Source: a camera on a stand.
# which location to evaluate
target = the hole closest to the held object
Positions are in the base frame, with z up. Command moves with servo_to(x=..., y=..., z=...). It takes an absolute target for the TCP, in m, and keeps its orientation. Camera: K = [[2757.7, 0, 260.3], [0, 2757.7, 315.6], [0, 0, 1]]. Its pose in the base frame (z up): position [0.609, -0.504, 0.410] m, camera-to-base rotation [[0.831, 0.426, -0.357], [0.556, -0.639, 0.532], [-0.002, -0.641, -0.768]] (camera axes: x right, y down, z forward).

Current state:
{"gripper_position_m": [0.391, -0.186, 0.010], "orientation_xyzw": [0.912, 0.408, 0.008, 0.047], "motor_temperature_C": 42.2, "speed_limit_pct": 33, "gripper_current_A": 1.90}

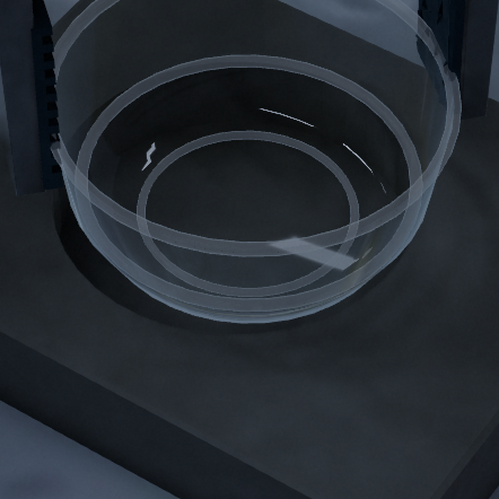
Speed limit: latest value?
33%

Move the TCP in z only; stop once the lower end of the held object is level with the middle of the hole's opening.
servo_to(x=0.391, y=-0.186, z=0.008)
